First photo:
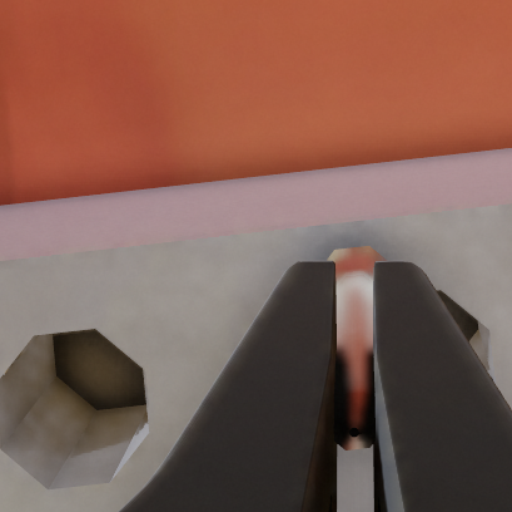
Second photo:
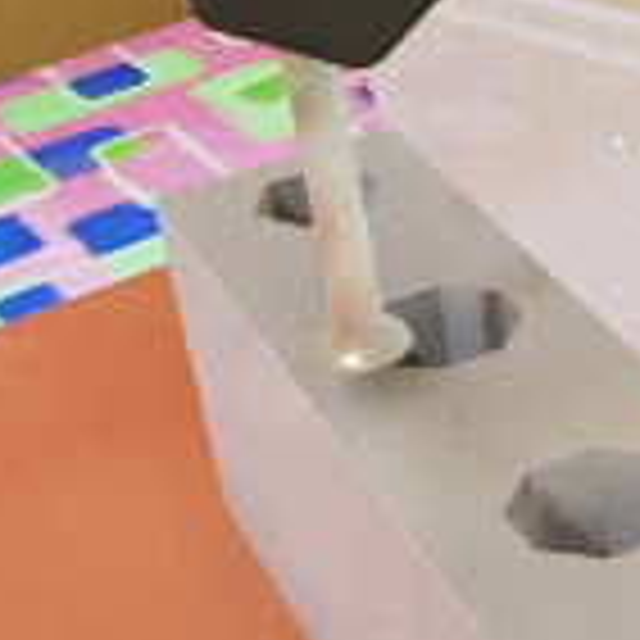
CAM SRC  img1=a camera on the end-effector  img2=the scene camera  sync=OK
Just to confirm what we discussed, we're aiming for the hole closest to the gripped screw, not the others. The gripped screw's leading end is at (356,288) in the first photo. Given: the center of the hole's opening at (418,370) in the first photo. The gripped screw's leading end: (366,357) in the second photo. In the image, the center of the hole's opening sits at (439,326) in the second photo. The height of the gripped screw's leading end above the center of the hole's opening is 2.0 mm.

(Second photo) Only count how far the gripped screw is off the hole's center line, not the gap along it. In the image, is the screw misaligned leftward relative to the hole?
Yes

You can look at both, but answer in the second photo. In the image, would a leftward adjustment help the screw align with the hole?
No

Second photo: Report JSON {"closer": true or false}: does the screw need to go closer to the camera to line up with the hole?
{"closer": false}

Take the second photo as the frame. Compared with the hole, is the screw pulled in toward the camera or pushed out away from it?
Pulled in
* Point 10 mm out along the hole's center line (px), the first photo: (422,401)
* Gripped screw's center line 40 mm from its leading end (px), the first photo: (354,413)
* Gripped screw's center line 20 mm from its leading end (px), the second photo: (321,128)
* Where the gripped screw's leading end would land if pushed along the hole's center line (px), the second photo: (370,378)
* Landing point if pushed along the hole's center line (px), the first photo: (357,284)

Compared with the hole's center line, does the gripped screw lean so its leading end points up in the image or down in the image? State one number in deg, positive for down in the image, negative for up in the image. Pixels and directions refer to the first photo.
0

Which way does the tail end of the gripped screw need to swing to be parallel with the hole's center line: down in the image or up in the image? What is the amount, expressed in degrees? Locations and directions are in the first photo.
0 degrees

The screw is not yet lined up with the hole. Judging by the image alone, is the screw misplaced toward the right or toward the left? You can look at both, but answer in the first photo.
Toward the left

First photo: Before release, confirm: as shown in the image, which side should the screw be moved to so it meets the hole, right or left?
Right
